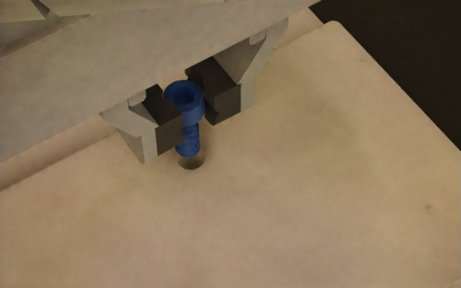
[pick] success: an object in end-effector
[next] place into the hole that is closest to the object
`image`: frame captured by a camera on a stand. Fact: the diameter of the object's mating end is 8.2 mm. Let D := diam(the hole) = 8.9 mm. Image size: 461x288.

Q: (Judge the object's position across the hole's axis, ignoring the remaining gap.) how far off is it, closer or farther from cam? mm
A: farther, 3 mm
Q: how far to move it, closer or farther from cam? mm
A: closer, 3 mm
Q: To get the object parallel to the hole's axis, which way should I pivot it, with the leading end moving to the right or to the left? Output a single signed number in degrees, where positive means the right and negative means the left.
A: -1.1
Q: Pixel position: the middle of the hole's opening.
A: x=190, y=157
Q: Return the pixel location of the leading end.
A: x=187, y=147
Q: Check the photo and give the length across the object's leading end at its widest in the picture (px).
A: 25 px
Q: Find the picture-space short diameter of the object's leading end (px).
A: 20 px
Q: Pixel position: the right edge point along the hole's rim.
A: x=204, y=156
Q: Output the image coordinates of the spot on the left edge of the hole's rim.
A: x=176, y=158
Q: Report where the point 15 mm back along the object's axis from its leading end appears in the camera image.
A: x=184, y=120
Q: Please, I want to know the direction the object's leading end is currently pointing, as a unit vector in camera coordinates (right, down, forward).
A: [0.03, 0.57, 0.82]
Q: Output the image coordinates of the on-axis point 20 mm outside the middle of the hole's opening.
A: x=188, y=121
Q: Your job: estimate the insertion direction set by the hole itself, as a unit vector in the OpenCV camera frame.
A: [0.01, 0.57, 0.82]
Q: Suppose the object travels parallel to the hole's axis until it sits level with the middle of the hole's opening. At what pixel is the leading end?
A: x=187, y=151
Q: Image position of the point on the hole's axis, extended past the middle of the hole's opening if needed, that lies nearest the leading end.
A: x=190, y=153
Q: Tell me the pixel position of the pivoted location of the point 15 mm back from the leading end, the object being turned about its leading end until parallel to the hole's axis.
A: x=185, y=120
